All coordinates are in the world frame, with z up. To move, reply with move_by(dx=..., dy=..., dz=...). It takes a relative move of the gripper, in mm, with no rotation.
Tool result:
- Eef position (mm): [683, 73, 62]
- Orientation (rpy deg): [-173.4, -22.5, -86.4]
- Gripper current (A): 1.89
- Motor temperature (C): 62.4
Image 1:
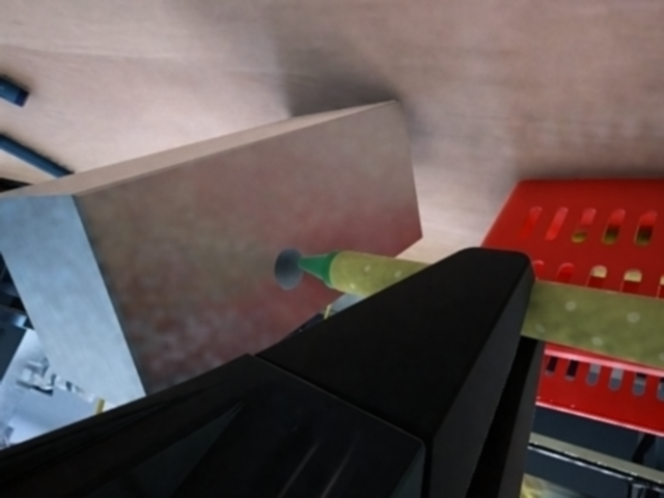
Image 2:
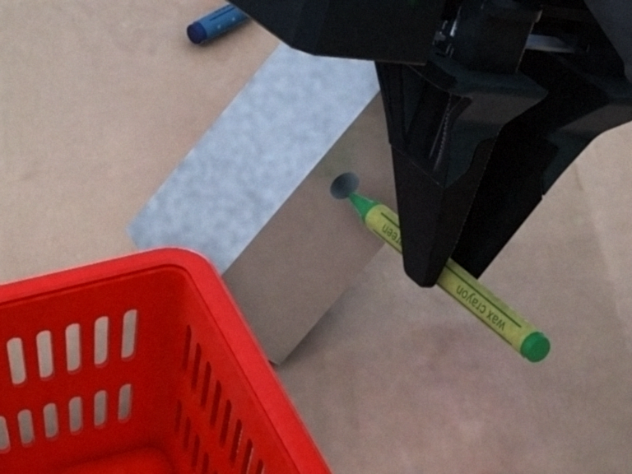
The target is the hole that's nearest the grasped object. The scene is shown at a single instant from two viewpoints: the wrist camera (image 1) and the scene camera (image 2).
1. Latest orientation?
[-173.4, -22.5, -86.4]

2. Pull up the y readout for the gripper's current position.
73

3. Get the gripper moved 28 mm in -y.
move_by(dx=0, dy=-28, dz=0)
